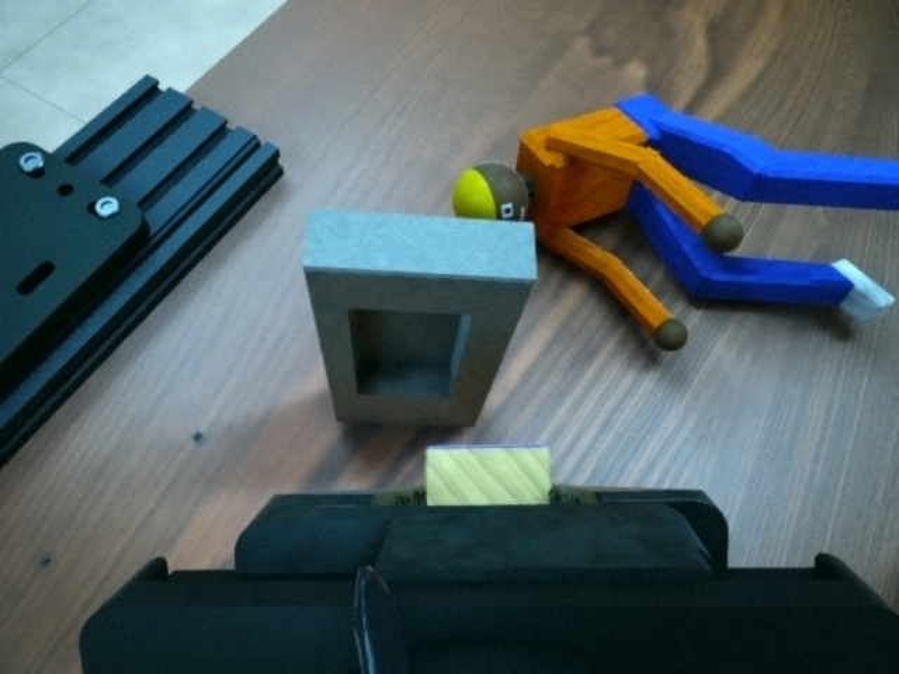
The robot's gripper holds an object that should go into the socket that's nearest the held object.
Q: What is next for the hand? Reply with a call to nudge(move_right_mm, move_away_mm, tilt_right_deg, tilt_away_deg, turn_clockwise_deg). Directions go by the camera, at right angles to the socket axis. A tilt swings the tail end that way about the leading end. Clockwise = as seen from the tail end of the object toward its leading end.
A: nudge(-25.6, -7.9, 0, -1, 10)
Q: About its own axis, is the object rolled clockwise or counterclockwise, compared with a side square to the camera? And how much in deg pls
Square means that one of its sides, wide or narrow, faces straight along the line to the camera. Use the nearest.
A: counterclockwise, 1°
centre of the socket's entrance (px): [406, 360]
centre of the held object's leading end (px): [489, 472]
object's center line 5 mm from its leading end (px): [490, 489]
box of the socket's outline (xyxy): [347, 308, 472, 398]
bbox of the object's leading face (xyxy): [424, 443, 549, 494]
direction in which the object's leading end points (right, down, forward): [0.00, -0.91, 0.42]
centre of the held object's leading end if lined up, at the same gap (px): [402, 465]
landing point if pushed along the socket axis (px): [488, 371]
